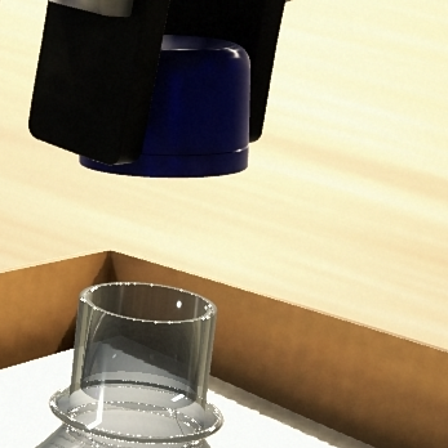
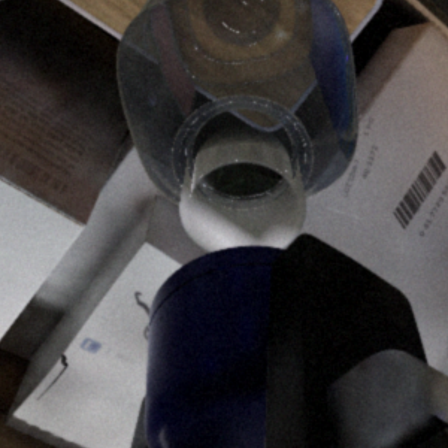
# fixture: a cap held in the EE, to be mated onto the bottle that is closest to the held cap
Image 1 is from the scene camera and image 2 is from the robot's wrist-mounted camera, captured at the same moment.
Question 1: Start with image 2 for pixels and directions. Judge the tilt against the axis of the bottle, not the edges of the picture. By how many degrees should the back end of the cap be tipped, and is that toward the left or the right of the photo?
4.7°, toward the left.
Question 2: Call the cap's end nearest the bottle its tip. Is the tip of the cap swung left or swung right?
It's swung left.
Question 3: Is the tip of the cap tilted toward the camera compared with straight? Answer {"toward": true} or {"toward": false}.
{"toward": true}
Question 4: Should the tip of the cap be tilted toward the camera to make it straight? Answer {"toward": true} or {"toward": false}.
{"toward": false}
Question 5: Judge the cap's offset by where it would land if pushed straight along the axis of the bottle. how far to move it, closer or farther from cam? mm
closer, 4.0 mm
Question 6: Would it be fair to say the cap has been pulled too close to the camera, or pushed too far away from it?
pushed
